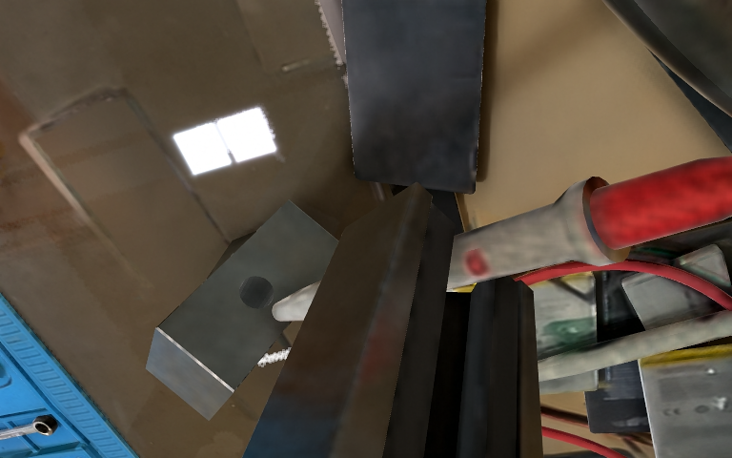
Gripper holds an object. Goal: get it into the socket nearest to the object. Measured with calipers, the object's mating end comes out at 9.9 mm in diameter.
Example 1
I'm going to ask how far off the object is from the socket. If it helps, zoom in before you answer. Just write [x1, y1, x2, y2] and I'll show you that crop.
[220, 260, 350, 390]
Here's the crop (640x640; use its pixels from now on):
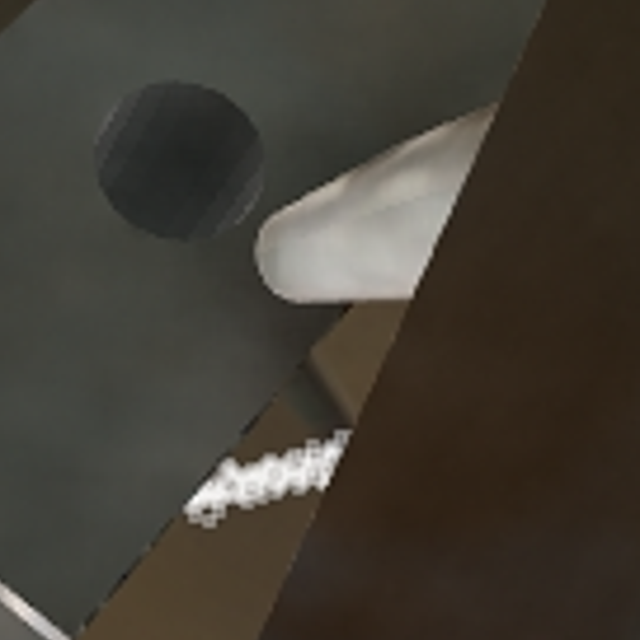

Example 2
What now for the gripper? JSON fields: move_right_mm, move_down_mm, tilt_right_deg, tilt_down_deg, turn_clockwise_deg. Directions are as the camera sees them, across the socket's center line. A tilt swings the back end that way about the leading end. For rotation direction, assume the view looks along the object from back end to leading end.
{"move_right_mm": -7.6, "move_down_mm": -6.0, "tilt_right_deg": -14, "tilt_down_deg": -10, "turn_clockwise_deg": 0}

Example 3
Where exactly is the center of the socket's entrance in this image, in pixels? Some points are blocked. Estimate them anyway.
(180, 160)

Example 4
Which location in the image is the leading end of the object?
(298, 254)

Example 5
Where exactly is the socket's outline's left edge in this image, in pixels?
(94, 145)

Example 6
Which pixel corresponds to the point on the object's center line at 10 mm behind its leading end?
(379, 231)

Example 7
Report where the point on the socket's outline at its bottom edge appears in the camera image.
(171, 240)

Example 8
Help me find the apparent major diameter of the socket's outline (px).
173 px

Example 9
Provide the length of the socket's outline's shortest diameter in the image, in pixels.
156 px

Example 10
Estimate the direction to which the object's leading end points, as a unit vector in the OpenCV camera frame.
[-0.61, 0.26, 0.75]

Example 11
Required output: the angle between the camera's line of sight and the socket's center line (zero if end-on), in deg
26.0 degrees

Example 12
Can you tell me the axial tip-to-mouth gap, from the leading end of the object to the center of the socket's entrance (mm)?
2.2 mm

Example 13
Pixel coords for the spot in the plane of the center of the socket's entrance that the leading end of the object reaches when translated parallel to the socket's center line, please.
(289, 266)
